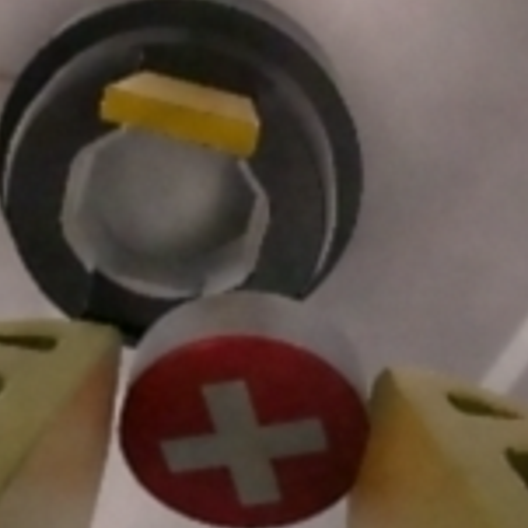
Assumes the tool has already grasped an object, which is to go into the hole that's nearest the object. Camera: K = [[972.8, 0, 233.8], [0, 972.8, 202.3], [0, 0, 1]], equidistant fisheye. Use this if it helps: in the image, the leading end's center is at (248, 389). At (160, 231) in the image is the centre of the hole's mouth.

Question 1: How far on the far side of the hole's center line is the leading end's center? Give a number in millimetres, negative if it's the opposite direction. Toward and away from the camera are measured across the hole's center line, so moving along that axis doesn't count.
-4
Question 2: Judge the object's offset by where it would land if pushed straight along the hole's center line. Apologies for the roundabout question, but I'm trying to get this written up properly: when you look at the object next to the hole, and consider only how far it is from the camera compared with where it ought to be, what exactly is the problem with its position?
It's too close to the camera
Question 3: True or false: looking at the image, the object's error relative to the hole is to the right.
True
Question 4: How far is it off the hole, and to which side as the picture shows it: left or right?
12 mm to the right
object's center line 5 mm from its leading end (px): (245, 424)
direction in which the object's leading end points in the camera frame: [0.07, -0.45, 0.89]
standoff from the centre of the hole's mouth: 37 mm
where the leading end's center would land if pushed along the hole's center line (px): (262, 222)
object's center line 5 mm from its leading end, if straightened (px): (245, 421)
